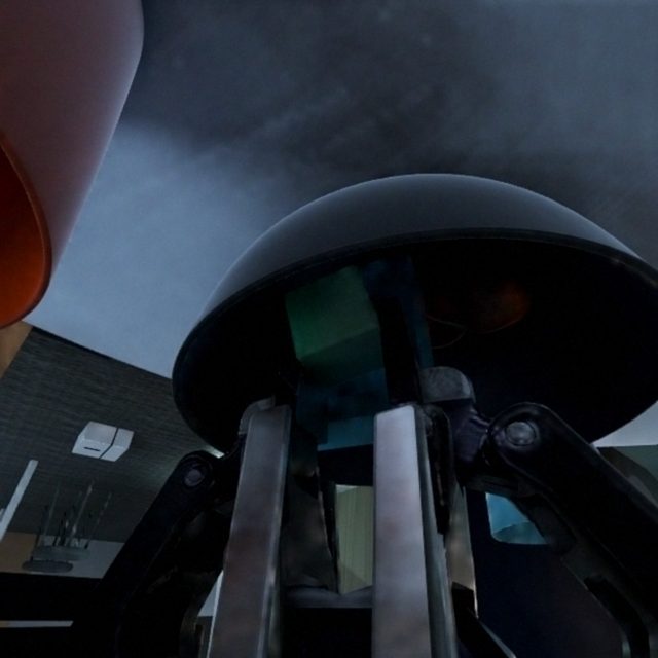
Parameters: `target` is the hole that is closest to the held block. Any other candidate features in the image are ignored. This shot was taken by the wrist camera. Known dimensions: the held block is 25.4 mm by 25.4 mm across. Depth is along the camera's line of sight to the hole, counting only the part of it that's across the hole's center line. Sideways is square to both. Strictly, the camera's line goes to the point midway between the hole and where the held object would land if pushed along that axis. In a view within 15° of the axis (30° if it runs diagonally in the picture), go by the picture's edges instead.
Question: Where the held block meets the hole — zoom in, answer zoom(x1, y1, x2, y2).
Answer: zoom(270, 280, 460, 470)
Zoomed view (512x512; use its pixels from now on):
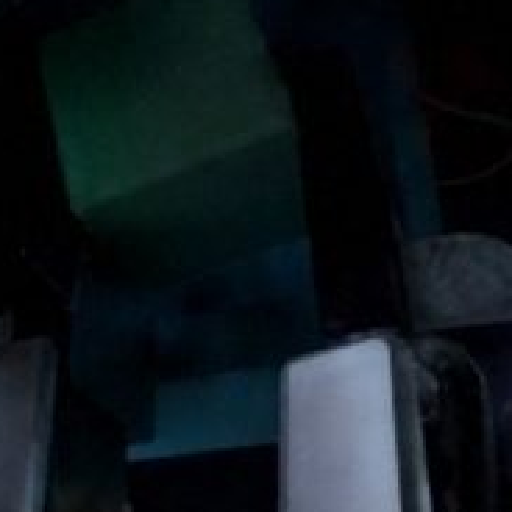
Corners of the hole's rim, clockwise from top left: [141, 147], [331, 97], [346, 285], [130, 326]
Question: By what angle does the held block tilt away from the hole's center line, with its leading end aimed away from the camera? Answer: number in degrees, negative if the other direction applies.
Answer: 9.1
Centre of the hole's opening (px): [233, 209]
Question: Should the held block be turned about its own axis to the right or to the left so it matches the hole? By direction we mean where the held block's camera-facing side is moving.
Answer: Left
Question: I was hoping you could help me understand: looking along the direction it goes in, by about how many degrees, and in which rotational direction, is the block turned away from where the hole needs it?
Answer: 14.1° counterclockwise
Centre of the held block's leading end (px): [216, 181]
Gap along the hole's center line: 4.5 mm
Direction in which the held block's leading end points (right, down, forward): [0.32, 0.50, 0.80]
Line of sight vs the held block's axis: 32.5°
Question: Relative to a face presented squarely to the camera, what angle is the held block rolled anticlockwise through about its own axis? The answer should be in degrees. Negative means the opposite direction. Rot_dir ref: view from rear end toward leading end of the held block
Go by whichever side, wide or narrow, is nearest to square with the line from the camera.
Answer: -11.2
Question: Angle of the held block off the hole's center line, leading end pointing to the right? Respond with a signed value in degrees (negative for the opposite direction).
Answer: -3.6
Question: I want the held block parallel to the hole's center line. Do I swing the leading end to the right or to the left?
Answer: Right
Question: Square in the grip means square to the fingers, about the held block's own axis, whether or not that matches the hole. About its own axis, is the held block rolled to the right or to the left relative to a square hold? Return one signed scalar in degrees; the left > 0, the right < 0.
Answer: -12.0
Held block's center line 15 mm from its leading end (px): [181, 123]
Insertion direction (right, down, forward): [0.45, 0.56, 0.70]
